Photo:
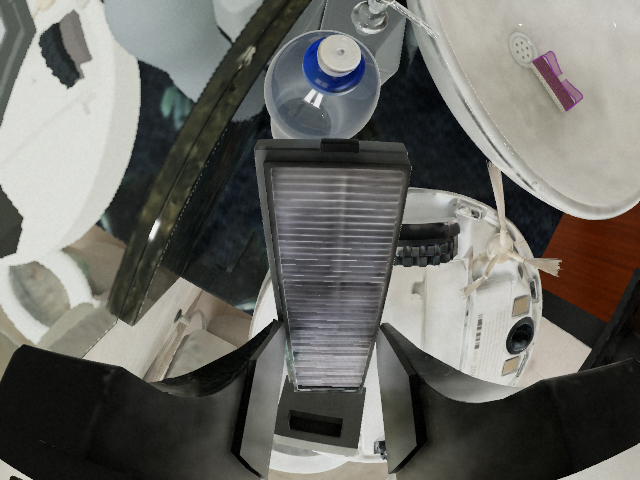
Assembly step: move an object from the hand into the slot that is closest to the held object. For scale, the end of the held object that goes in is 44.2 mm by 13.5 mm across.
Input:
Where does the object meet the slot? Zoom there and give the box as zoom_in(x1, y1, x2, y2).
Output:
zoom_in(160, 160, 480, 480)
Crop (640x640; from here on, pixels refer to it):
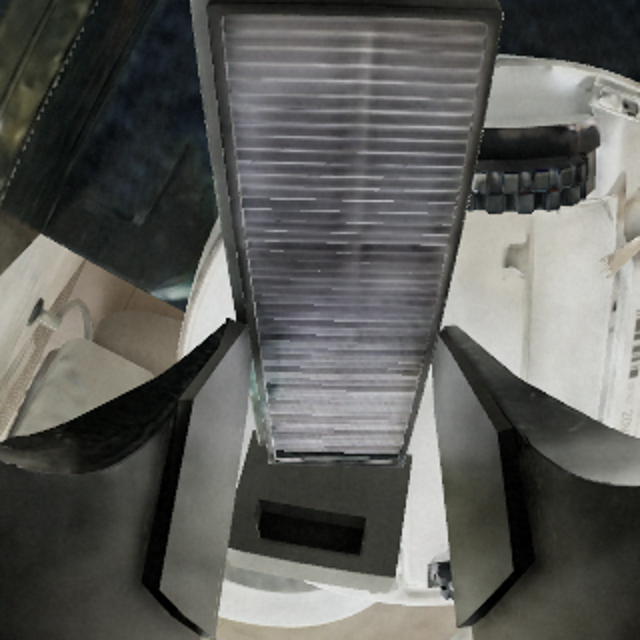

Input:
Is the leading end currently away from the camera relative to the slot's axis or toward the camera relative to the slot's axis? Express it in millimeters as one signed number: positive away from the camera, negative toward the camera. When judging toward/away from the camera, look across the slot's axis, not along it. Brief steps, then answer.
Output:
Leading end at (330, 448), slot at (308, 527)
Gap along the axis ≈ 100.9 mm
Pushed straight in, it lands at (329, 534)
Its miss has a component of 8.1 px toward the camera
Scale that way ≈ 2.09 px/mm
Offset = 8.1 / 2.09 = 3.9 mm
So: -3.9

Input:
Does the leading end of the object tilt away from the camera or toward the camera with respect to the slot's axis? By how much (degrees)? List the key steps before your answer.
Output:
If it were straight, the object would be seen about 23° from end-on
It's seen about 24° from end-on
Its back end leans 24 - 23 = 1° away from the camera, so its leading end points toward the camera
So: toward, 1 degree

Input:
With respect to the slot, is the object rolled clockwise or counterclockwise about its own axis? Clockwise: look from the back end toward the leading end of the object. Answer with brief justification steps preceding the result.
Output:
Across its leading end, its midline runs from (258, 445) to (402, 449)
Matched to the slot, that would run from (260, 436) to (401, 459)
So it's rolled about 9° counterclockwise
So: counterclockwise

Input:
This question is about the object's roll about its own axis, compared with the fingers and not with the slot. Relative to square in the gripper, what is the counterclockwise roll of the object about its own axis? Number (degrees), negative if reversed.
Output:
0

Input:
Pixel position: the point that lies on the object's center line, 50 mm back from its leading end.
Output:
(332, 365)

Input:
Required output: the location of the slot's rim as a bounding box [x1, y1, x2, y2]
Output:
[254, 500, 364, 554]

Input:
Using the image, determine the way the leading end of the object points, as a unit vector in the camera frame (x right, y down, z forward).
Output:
[0.00, 0.76, 0.65]

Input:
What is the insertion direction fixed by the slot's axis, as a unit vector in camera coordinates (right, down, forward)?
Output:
[0.01, 0.74, 0.67]

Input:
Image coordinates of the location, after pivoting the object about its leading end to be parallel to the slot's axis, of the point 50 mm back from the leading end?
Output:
(330, 369)

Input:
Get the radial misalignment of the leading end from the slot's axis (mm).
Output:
10.0 mm

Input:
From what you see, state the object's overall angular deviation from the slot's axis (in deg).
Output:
2 degrees
